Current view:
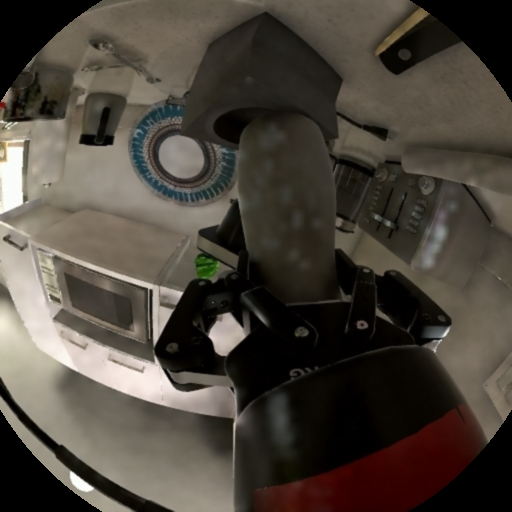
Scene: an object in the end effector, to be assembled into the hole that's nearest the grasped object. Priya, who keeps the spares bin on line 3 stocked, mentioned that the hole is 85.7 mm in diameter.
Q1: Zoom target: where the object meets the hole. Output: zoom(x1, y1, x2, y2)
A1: zoom(100, 80, 390, 370)
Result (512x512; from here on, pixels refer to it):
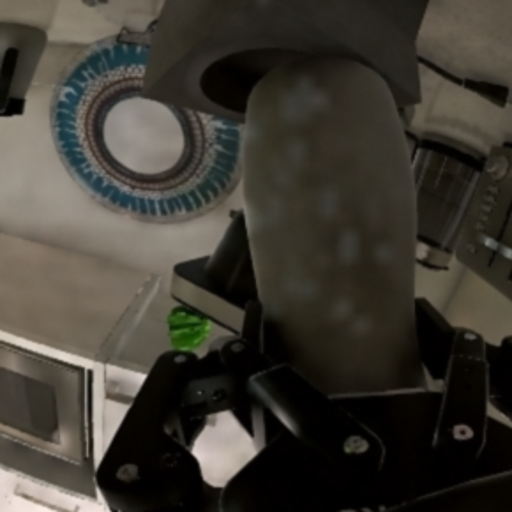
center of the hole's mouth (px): (275, 88)
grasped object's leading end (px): (319, 104)
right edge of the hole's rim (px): (350, 92)
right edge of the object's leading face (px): (387, 106)
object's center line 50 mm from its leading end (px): (328, 180)
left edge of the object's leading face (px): (249, 106)
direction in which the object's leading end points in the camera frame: [-0.03, -0.99, 0.13]
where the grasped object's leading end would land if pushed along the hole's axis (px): (319, 88)
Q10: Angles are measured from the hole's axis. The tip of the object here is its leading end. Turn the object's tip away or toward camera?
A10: toward
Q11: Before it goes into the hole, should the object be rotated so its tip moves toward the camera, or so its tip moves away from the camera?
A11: It should be rotated so its tip moves toward the camera.
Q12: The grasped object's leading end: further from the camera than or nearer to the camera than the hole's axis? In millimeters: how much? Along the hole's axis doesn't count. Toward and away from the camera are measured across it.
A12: Unclear from this view: somewhere between 10.0 mm nearer and 0.0 mm. I'd look again from closer, or from another side.
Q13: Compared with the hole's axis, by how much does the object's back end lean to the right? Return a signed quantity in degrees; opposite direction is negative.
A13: 5
